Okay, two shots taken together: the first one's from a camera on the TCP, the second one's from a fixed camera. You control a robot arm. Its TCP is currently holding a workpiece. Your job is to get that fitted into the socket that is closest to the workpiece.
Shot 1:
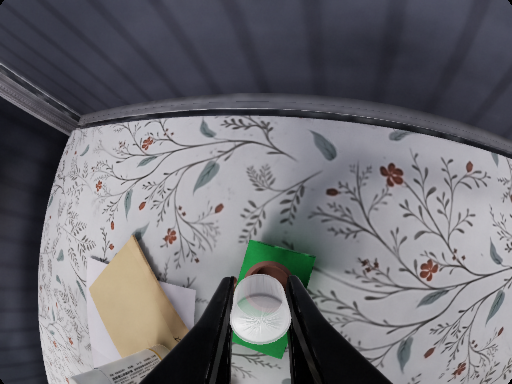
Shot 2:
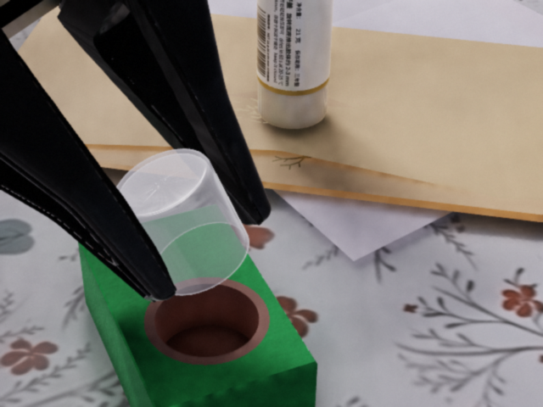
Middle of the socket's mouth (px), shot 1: (268, 287)
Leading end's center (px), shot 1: (259, 297)
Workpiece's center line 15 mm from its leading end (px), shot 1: (260, 310)
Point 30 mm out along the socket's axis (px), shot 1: (254, 297)
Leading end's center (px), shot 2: (200, 257)
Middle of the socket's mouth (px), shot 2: (206, 319)
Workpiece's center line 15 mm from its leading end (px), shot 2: (177, 213)
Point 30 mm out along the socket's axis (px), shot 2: (203, 229)
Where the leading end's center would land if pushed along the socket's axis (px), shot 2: (202, 313)
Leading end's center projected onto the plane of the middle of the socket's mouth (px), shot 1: (267, 290)

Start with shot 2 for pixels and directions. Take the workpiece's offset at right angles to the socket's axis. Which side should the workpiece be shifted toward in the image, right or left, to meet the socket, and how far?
Right, 1 mm

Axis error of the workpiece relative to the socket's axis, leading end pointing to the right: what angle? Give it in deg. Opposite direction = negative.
20

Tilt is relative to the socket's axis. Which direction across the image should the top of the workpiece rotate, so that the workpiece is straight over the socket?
Right

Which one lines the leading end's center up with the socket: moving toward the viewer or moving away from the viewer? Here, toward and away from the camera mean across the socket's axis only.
Toward

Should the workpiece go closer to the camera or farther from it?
Closer

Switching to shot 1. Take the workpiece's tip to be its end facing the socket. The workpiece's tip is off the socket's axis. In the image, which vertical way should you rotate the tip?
Down

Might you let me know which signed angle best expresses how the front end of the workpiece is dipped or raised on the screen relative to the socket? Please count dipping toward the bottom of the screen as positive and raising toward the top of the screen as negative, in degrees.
-12°

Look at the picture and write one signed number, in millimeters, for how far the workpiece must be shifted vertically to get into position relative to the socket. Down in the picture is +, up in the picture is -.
-2 mm
